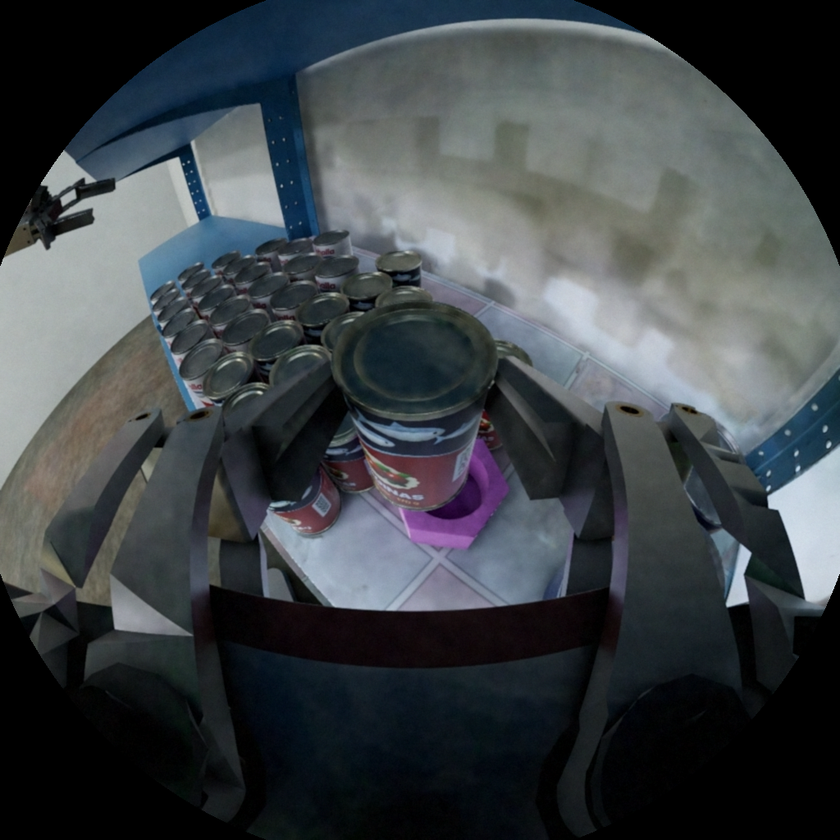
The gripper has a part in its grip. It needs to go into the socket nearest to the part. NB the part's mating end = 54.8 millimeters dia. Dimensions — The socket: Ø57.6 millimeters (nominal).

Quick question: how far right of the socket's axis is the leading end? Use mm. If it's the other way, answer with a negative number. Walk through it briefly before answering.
Leading end at (419, 464), socket at (449, 481)
Gap along the axis ≈ 49.1 mm
Pushed straight in, it lands at (420, 495)
Its miss has a component of 27.3 px left
Scale that way ≈ 1.41 px/mm
Offset = 27.3 / 1.41 = 19.4 mm
So: -19.4
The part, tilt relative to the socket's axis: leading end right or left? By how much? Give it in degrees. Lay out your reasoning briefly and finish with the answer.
Leading end at (419, 464)
50 mm back along its center line: (417, 413)
If it were straight, that would be at (417, 412)
The difference has a component of 0.4 px left
At about 2.38 px/mm, that's 0.4 / 2.38 = 0.2 mm
Its back end leans asin(0.2 / 50) = 0° that way
So: 0°
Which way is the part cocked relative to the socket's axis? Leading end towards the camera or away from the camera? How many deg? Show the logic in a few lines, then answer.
Leading end at (419, 464)
50 mm back along its center line: (417, 413)
If it were straight, that would be at (417, 412)
The difference has a component of 1.0 px towards the camera
At about 1.94 px/mm, that's 1.0 / 1.94 = 0.5 mm
Its back end leans asin(0.5 / 50) = 1° that way, so its leading end points away from the camera
So: away, 1°
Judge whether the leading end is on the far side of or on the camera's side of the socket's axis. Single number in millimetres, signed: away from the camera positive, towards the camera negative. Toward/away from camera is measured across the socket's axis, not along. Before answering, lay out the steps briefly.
Leading end at (419, 464), socket at (449, 481)
Gap along the axis ≈ 49.1 mm
Pushed straight in, it lands at (420, 495)
Its miss has a component of 16.3 px towards the camera
Scale that way ≈ 1.3 px/mm
Offset = 16.3 / 1.3 = 12.5 mm
So: -12.5
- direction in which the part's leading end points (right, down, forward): [0.02, 0.56, 0.83]
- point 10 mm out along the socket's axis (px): (450, 475)
